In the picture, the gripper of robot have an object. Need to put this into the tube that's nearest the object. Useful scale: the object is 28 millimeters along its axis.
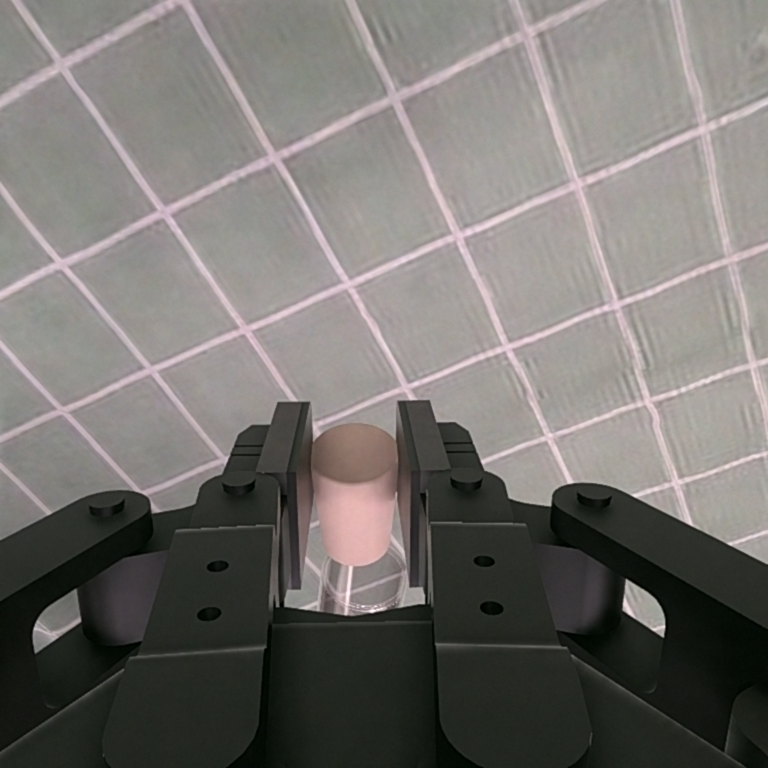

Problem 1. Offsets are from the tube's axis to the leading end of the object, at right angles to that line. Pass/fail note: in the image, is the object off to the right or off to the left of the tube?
Off to the left
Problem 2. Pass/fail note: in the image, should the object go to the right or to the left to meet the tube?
To the right
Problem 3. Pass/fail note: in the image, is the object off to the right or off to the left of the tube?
Off to the left
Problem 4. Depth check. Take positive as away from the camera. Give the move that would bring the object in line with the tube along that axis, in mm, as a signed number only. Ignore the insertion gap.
-7.5
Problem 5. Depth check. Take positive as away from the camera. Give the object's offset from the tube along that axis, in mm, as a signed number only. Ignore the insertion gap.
+7.5
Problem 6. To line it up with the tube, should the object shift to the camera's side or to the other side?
the camera's side
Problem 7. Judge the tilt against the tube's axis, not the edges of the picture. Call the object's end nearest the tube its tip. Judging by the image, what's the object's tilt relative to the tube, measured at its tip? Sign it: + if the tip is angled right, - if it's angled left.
7°
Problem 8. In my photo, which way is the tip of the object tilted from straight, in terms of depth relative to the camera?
Away from the camera
